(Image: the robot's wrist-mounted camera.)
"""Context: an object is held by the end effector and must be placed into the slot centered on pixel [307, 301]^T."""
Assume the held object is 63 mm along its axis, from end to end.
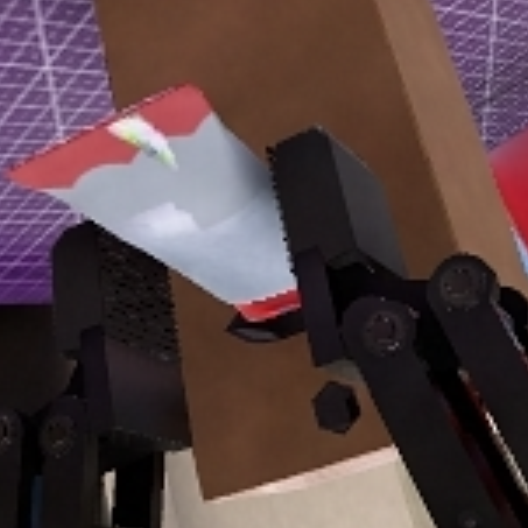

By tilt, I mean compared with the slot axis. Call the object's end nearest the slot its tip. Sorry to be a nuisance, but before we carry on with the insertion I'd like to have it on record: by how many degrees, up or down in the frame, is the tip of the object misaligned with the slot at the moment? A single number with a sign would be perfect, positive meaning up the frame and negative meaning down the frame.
-13°
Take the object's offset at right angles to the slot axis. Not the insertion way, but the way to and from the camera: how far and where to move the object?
7.5 mm farther from the camera
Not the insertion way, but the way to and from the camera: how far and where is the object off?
7.5 mm too close to the camera
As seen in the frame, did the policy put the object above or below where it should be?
Above
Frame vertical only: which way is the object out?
Toward the top
